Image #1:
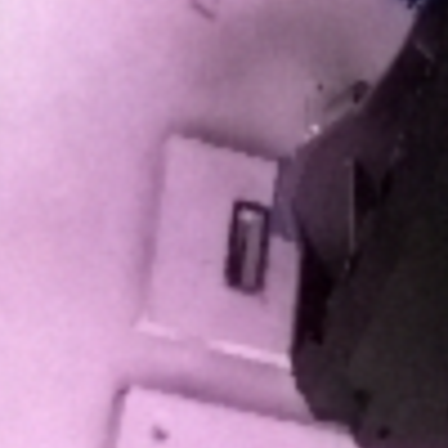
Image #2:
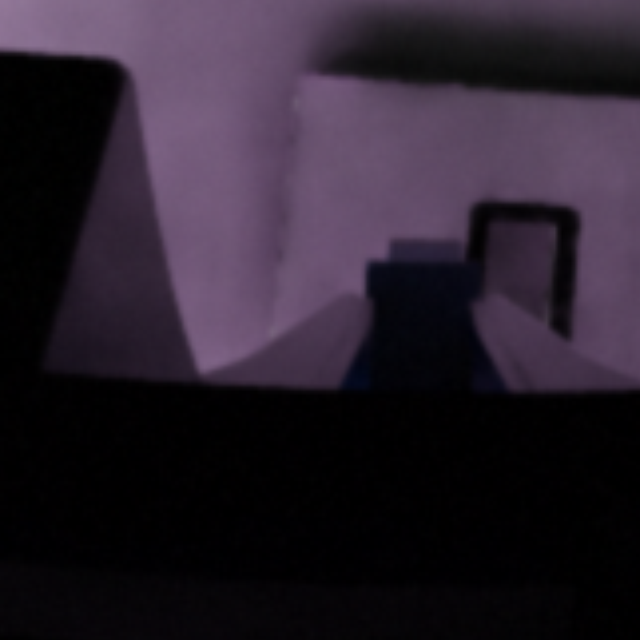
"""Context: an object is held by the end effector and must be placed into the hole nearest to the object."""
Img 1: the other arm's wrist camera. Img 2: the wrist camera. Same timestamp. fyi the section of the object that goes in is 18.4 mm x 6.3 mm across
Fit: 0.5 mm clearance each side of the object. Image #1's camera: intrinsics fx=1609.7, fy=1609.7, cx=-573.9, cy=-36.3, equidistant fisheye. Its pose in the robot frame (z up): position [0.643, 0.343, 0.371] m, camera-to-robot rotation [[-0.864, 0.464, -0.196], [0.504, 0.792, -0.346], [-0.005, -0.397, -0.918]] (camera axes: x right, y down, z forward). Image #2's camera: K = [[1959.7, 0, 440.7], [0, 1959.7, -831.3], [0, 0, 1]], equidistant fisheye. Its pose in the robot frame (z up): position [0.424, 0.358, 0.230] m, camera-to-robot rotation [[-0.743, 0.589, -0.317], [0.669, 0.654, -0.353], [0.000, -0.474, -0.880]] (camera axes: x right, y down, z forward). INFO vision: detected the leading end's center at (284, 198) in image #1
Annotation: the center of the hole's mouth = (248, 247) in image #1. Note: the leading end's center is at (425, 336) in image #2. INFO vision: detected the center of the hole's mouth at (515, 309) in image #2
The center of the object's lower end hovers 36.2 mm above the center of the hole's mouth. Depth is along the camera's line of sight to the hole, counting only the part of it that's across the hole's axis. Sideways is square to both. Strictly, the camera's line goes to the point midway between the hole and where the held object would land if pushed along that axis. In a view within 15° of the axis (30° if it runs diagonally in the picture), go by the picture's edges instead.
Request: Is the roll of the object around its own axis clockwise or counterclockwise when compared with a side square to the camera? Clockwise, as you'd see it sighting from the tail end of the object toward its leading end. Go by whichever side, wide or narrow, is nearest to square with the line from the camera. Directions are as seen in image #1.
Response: Clockwise
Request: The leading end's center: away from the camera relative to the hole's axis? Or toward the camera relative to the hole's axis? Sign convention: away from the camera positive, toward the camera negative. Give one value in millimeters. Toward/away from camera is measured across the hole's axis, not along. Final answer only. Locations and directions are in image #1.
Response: -7.1
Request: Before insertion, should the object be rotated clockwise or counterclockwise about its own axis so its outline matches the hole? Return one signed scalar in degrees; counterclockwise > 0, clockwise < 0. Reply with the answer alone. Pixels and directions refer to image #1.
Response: -4
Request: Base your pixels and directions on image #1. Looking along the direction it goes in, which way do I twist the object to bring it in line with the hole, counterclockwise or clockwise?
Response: Twist it 4° clockwise.
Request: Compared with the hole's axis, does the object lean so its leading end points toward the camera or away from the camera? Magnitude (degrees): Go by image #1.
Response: Hard to tell from this view: probably between 15° toward and 13° away. A closer look or another angle would help.
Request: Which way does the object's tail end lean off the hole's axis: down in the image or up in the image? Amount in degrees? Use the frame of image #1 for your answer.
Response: Unclear from this view: probably between 5° up and 23° down. I'd look again from closer, or from another side.
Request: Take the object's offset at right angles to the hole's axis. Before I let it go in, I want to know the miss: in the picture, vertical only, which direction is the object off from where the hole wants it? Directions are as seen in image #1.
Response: Up
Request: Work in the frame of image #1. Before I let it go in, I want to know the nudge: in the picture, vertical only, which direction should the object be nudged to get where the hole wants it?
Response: Down
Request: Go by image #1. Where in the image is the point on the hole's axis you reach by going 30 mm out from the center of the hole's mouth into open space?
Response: (305, 215)
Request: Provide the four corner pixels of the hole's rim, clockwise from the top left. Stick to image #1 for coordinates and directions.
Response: (239, 206), (264, 213), (256, 287), (230, 281)
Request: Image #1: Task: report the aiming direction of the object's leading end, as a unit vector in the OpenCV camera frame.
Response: [0.06, 0.18, 0.98]
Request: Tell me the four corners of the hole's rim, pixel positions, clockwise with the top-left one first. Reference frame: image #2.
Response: (488, 219), (558, 224), (543, 398), (472, 394)
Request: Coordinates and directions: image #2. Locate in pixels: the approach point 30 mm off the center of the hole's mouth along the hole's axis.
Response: (527, 337)
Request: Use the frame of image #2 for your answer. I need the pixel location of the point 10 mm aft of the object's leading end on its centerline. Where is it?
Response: (422, 373)
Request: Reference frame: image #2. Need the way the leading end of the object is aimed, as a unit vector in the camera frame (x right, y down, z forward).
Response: [0.01, 0.26, 0.97]
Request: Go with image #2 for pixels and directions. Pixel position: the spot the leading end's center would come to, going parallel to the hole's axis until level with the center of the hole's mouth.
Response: (427, 302)
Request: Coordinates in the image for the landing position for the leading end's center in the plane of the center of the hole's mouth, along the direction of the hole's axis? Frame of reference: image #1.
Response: (216, 238)
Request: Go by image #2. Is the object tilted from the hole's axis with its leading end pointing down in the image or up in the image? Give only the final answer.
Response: Up
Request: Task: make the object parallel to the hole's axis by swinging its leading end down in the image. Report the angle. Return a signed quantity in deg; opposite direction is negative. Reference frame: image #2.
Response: 13
